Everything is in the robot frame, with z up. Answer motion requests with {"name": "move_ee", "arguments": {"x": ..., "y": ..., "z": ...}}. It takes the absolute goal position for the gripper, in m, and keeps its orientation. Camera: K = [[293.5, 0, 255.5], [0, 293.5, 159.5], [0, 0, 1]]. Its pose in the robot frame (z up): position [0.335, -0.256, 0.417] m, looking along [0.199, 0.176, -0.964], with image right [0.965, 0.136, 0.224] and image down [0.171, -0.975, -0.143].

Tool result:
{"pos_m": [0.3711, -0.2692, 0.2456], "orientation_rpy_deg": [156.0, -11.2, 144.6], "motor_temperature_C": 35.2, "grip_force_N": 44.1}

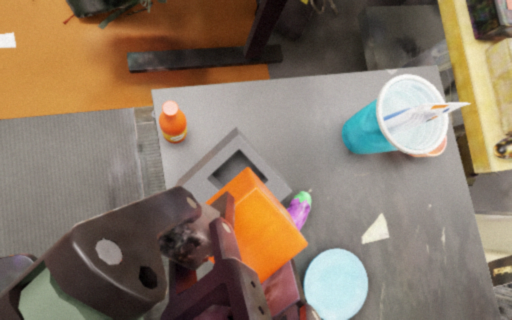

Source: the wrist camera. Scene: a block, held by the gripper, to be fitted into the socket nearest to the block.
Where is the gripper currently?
[0.3711, -0.2692, 0.2456]
